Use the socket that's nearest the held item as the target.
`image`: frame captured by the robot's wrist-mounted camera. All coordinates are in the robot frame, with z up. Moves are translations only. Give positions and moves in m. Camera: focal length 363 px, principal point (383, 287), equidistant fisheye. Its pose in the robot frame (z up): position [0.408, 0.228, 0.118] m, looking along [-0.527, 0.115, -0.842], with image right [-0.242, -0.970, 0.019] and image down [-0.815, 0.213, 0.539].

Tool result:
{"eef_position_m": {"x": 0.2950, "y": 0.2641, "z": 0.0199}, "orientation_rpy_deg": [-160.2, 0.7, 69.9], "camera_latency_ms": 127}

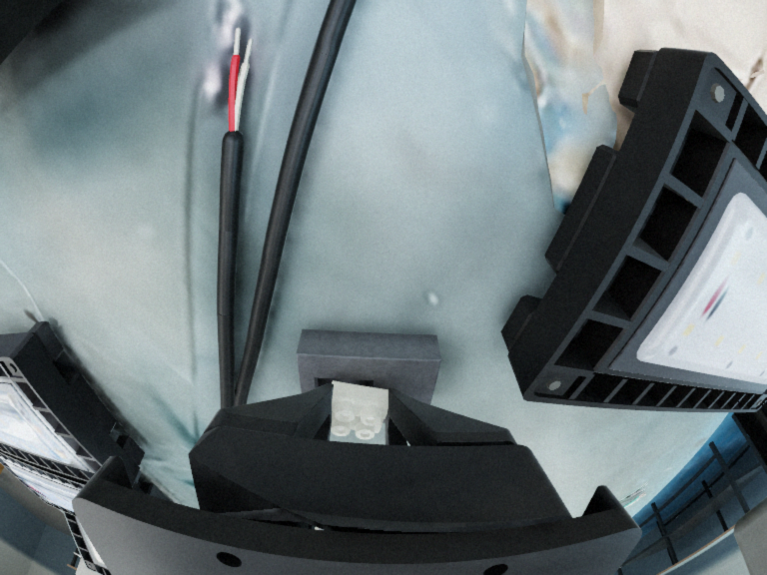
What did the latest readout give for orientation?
[-160.2, 0.7, 69.9]
